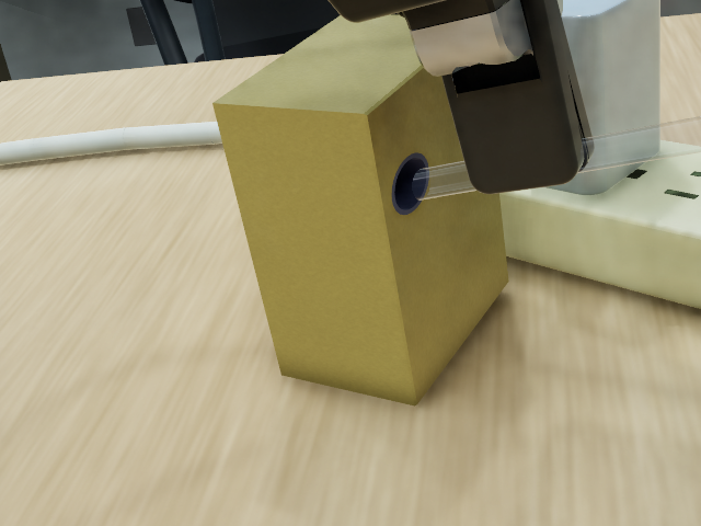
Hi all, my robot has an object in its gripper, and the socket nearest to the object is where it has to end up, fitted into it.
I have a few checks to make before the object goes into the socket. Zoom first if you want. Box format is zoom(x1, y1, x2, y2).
zoom(330, 140, 460, 270)
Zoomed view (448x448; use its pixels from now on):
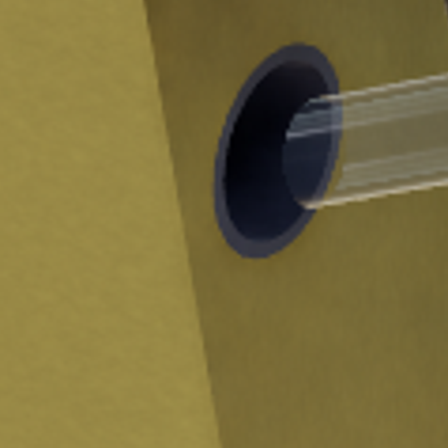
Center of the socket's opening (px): (279, 150)
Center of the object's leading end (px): (315, 152)
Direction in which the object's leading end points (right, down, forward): [-0.85, 0.12, 0.52]
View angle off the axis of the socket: 62°
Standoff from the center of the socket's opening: 2 mm
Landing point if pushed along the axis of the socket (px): (280, 148)
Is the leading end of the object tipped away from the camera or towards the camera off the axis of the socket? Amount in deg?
0°
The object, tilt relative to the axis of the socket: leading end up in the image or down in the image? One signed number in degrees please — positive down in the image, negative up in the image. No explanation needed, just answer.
15
